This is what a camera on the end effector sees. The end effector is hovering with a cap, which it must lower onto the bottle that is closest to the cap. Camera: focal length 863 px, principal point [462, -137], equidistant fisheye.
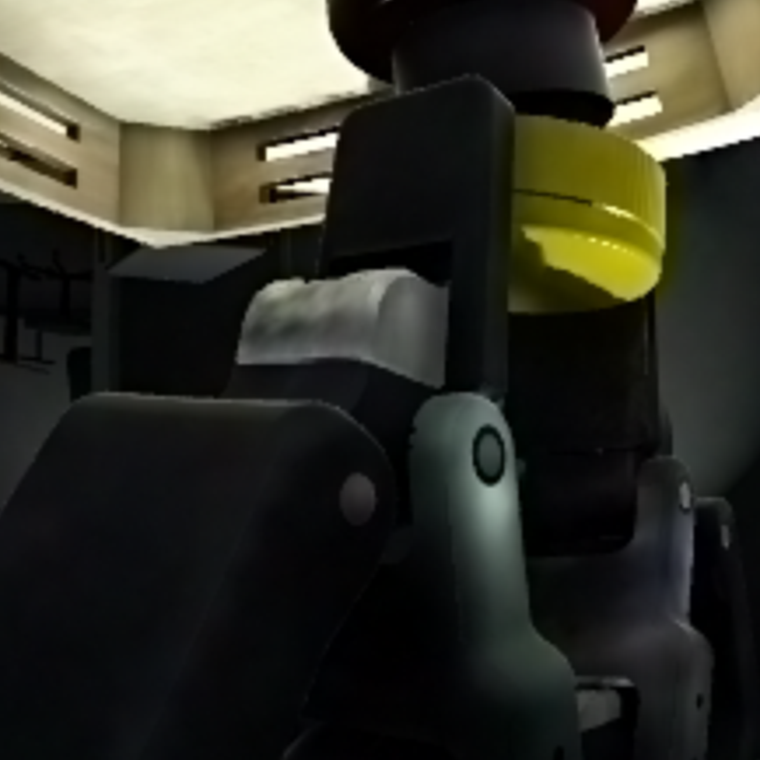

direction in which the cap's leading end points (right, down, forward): [0.12, -0.71, 0.69]
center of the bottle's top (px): [510, 133]

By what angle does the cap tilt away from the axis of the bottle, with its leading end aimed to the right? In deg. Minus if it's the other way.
14
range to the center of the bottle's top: 13.0 cm
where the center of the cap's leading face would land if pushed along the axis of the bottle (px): [509, 121]

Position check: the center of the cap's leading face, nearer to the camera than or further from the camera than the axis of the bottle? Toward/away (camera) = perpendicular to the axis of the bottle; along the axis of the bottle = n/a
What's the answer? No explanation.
nearer
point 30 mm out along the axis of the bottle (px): [547, 329]
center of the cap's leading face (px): [520, 179]
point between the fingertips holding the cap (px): [514, 166]
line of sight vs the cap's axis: 66 degrees
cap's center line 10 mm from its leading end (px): [514, 246]

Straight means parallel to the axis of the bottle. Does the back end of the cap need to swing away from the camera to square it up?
Yes

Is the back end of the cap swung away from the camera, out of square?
No
